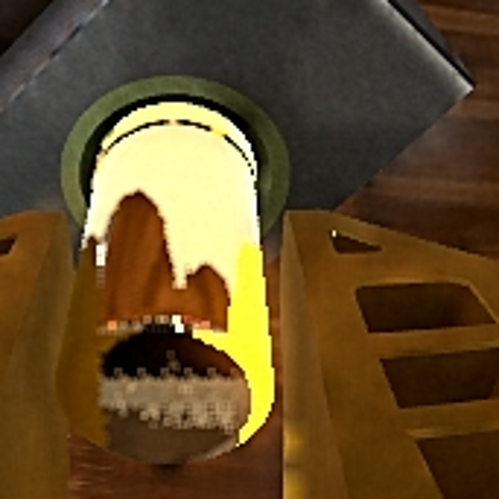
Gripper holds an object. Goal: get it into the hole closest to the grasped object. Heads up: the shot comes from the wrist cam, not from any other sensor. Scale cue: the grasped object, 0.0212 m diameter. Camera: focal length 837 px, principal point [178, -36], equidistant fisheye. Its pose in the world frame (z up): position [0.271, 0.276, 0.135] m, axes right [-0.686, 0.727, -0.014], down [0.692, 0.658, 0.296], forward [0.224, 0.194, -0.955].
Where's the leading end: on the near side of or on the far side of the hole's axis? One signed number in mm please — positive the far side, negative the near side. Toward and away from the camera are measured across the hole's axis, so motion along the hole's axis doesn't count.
-2.0

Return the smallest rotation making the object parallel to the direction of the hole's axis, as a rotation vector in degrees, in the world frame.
[0, -1, 0]

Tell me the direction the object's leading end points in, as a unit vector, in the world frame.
[-0.01, 0.00, -1.00]
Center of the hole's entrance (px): [175, 179]
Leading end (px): [175, 173]
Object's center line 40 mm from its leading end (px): [165, 393]
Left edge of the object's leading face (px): [96, 169]
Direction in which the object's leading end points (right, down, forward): [0.02, -0.31, 0.95]
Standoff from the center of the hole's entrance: 1.4 mm
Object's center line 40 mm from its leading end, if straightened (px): [168, 390]
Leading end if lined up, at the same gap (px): [174, 185]
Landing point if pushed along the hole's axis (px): [175, 167]
